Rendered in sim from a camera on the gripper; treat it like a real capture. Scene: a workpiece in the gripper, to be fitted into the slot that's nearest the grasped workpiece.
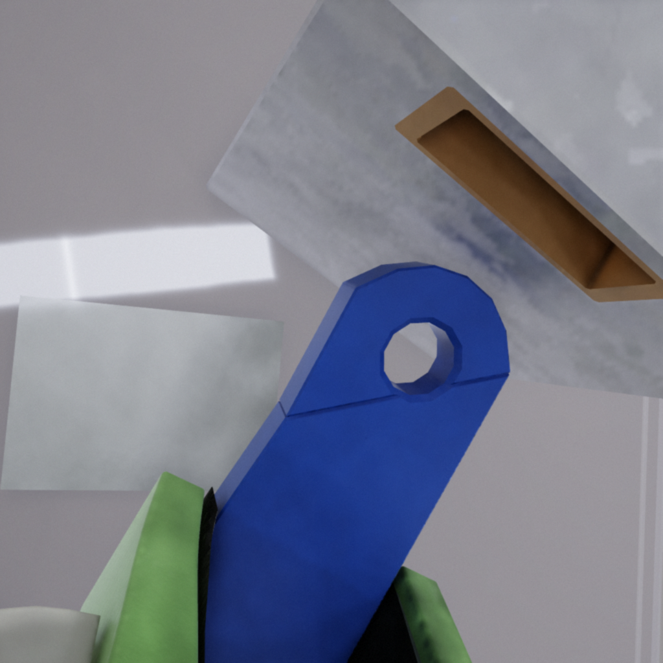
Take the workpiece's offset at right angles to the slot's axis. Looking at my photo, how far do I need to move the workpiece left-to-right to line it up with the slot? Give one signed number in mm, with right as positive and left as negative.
+3.6 mm
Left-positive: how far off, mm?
3.6 mm
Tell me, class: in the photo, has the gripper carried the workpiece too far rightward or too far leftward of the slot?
It has carried it too far leftward.
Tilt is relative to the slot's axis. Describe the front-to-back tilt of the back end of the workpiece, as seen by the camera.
Leaning away from the camera
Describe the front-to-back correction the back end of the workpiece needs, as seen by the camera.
Leaning toward the camera
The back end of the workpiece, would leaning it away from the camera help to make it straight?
No
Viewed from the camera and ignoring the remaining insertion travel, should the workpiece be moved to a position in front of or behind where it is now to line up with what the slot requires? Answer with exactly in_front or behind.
in_front
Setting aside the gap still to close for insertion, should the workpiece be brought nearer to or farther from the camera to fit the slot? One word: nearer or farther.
nearer
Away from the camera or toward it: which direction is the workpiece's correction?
Toward the camera.
